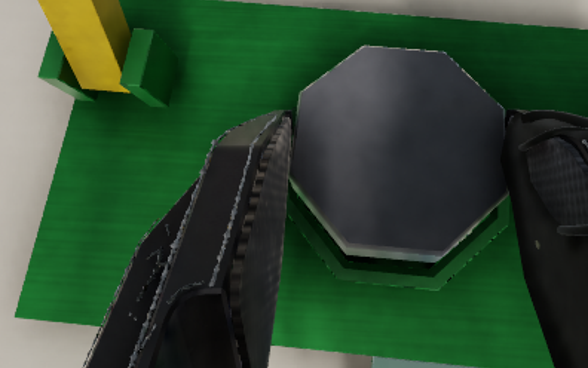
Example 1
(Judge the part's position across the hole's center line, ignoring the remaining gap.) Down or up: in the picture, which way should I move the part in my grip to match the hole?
down
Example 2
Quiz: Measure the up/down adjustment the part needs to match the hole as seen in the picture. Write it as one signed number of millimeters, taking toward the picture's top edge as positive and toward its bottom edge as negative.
-0.6 mm
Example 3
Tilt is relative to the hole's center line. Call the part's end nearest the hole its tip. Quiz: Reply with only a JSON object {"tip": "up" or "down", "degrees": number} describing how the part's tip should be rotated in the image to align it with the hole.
{"tip": "up", "degrees": 7}
